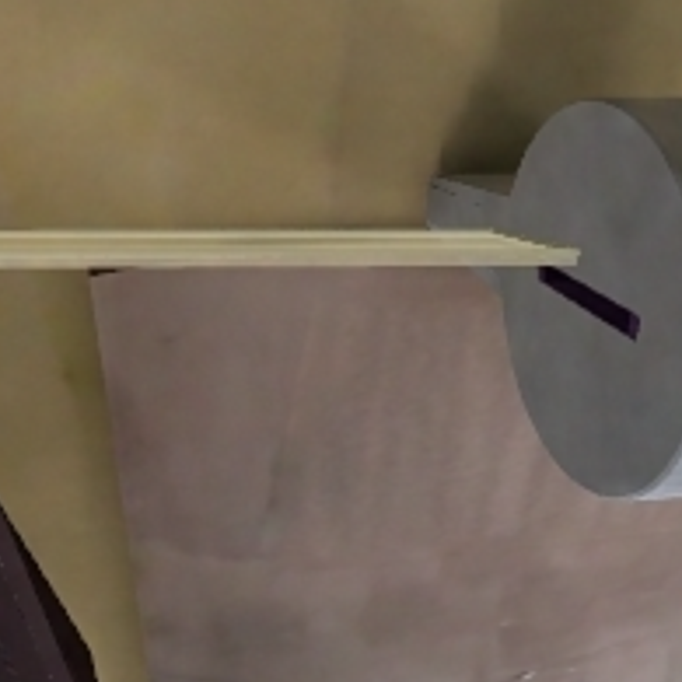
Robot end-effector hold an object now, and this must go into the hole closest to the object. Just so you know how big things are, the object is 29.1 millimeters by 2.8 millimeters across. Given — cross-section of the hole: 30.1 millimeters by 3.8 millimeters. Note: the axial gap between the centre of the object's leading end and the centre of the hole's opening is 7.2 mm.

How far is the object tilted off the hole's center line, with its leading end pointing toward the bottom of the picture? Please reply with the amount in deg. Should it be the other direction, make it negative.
1.2
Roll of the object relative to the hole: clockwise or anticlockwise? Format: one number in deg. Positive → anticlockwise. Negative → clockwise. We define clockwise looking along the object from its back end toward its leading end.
7.4
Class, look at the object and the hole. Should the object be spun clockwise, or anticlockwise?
clockwise
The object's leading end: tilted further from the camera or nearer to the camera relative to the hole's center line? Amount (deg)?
1.1° further
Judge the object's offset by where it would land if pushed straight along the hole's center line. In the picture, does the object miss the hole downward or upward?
It misses upward in the picture.
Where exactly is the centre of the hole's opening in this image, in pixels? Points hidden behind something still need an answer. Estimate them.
(582, 295)
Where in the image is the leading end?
(540, 245)
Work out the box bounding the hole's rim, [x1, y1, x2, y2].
[542, 262, 630, 335]
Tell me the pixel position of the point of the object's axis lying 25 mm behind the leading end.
(401, 246)
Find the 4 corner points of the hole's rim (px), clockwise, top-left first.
(544, 262), (630, 312), (628, 335), (542, 281)
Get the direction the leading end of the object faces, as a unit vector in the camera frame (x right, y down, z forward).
[0.99, 0.00, 0.17]
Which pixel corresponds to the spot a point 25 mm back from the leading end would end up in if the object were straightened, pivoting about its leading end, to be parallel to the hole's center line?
(400, 249)
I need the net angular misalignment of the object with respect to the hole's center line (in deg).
1.6
